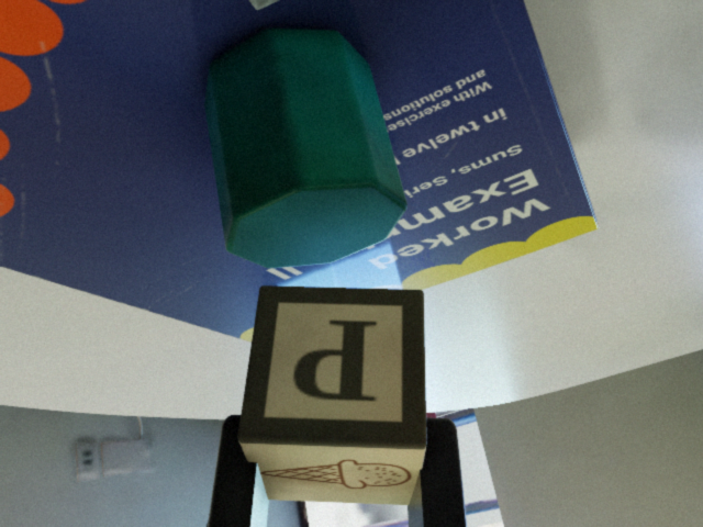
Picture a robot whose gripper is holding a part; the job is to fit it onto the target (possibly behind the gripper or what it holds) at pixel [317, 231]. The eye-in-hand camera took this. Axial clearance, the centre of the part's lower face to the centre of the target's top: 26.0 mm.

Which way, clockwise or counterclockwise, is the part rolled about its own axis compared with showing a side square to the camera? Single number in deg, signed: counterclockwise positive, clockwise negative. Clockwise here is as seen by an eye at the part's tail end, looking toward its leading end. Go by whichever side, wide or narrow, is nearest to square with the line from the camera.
3

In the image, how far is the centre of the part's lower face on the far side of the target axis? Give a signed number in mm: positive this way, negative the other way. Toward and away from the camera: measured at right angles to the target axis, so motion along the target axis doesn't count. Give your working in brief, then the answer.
Leading end at [343, 330], target at [317, 231]
Gap along the axis ≈ 26.0 mm
Pushed straight on, it lands at [320, 213]
Its miss has a component of 17.6 px to the near side
Scale that way ≈ 2.07 px/mm
Offset = 17.6 / 2.07 = 8.5 mm
So: -8.5

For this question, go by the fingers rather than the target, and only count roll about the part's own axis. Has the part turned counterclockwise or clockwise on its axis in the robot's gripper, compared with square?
counterclockwise

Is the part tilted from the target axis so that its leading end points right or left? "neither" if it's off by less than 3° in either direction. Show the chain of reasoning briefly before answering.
Leading end at [343, 330]
20 mm back along its center line: [338, 428]
If it were straight, that would be at [364, 433]
The difference has a component of 24.6 px left
At about 5.56 px/mm, that's 24.6 / 5.56 = 4.4 mm
Its tail end leans asin(4.4 / 20) = 13° that way, so its leading end points right
So: right

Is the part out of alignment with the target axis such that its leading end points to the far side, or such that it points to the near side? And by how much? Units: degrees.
14° to the far side

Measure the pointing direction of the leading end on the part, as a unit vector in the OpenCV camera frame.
[0.04, -0.81, 0.58]
